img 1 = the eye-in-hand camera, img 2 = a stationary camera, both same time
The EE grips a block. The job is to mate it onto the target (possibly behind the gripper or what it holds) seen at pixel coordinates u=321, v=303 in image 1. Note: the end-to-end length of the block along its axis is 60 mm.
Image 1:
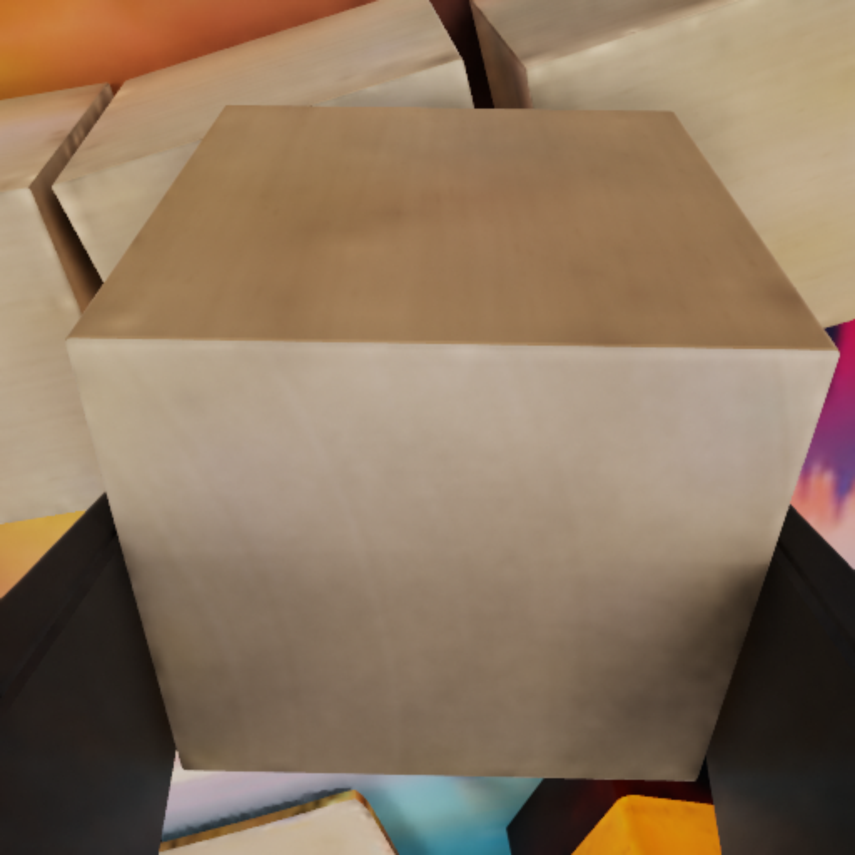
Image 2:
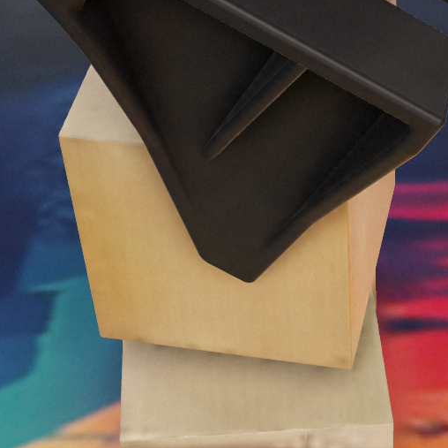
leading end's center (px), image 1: (444, 301)
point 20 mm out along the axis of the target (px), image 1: (322, 371)
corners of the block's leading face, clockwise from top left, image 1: (224, 103), (675, 109), (615, 455), (267, 449)
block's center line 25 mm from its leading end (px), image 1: (444, 397)
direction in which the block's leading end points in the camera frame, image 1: [0.02, -0.59, 0.81]
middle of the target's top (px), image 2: (249, 336)
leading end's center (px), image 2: (252, 259)
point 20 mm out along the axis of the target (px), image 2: (244, 267)
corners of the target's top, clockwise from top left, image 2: (124, 261), (366, 244), (395, 423), (117, 441)
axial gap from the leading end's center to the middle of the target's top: 7.3 mm
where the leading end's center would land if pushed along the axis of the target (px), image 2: (254, 283)
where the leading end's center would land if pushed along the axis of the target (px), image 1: (439, 280)
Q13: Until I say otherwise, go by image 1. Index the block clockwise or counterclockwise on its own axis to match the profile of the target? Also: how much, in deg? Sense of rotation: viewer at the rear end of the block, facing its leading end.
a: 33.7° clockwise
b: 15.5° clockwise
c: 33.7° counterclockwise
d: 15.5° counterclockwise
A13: d
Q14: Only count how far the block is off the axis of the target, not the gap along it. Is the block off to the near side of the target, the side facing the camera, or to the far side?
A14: near
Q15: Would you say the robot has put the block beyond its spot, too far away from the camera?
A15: No
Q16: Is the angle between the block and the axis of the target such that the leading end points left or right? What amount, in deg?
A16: right, 6.8°
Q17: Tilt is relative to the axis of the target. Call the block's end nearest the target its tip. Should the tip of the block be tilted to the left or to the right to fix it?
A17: The tip should be tilted to the left.
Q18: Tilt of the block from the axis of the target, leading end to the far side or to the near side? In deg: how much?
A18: near side, 0.4°
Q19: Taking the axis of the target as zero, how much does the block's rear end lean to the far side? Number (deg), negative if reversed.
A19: +0.4
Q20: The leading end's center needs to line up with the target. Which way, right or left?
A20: left
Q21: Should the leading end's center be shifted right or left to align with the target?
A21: left
